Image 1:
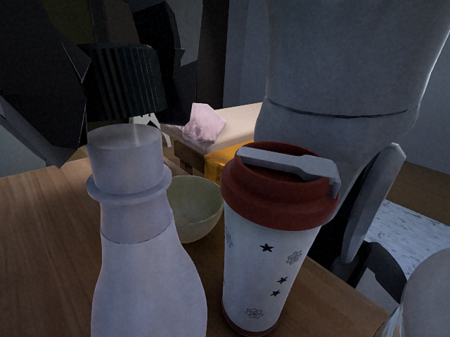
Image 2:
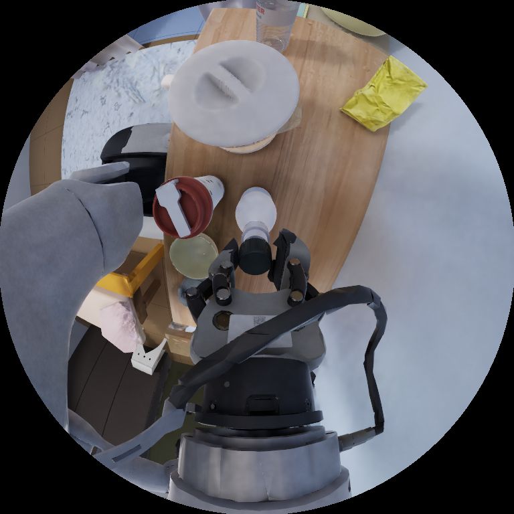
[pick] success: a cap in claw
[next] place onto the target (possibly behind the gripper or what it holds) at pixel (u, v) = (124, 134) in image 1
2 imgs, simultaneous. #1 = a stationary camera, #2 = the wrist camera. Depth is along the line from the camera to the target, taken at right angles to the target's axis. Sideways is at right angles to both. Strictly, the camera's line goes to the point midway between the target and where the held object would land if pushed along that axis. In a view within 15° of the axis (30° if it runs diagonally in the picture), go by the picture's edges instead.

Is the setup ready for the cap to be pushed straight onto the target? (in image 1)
Not yet. Tilt the cap's back end 6° right and 10° to the near side, pivoting on its leading end. Then guide it straight on.
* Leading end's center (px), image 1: (122, 113)
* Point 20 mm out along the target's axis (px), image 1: (115, 76)
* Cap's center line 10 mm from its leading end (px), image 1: (113, 82)
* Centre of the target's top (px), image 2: (255, 247)
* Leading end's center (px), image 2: (255, 250)
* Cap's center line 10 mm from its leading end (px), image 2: (255, 257)
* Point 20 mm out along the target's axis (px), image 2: (255, 257)
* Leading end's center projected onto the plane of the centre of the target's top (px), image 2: (255, 247)
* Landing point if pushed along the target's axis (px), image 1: (125, 134)
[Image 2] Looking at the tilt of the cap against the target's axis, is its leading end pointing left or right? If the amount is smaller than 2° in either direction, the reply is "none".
none
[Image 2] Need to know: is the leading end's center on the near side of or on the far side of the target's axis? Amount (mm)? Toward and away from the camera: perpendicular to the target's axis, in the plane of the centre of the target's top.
0.3 mm to the near side
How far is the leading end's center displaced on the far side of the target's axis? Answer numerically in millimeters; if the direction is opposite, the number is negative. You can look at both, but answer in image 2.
-0.3
